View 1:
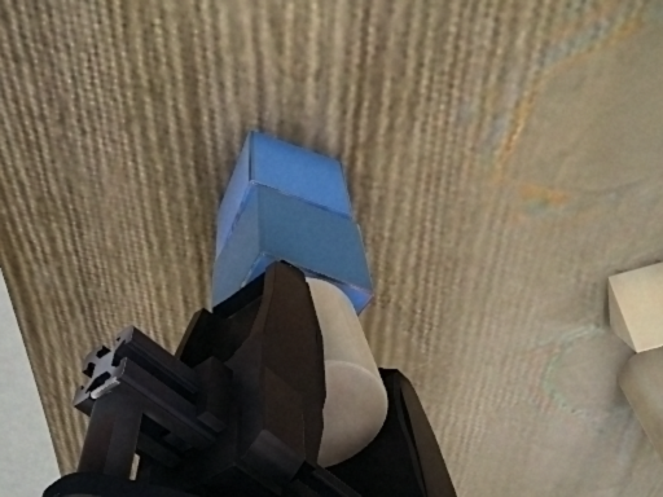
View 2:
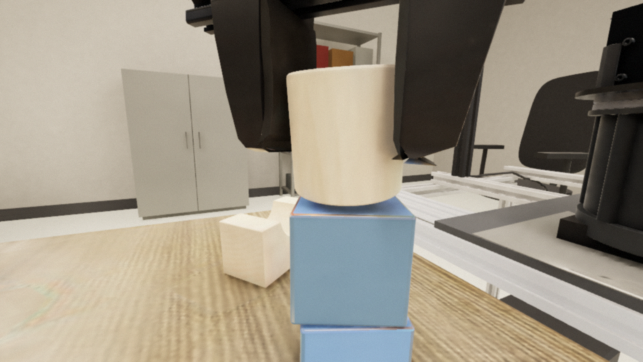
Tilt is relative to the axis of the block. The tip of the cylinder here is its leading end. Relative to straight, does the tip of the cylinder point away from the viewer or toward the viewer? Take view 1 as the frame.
away
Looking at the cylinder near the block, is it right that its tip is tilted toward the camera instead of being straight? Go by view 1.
No
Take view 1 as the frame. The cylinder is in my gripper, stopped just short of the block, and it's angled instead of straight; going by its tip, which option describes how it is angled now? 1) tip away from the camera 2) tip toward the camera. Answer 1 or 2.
1
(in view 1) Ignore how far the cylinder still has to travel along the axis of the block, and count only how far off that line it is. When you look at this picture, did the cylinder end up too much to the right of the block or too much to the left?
right
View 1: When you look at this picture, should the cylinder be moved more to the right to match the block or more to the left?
left
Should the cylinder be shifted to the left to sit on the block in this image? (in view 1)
Yes
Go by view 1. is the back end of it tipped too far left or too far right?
right
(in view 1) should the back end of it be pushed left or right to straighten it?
left
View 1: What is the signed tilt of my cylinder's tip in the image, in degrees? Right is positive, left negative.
-6°
